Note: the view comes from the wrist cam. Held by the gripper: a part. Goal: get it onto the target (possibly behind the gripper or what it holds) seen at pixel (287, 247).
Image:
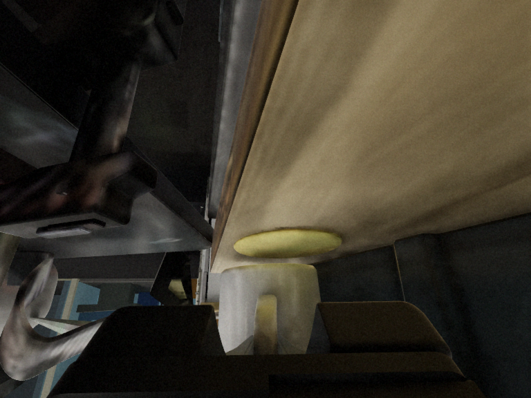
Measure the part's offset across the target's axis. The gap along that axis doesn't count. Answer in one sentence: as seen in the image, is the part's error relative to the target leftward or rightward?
Its error is leftward.
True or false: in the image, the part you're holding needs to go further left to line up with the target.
False
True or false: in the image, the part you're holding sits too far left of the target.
True
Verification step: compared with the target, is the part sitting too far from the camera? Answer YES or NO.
YES
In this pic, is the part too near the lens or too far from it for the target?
Too far
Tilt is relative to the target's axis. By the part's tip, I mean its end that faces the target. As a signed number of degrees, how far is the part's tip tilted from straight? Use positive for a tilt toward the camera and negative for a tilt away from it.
+4°
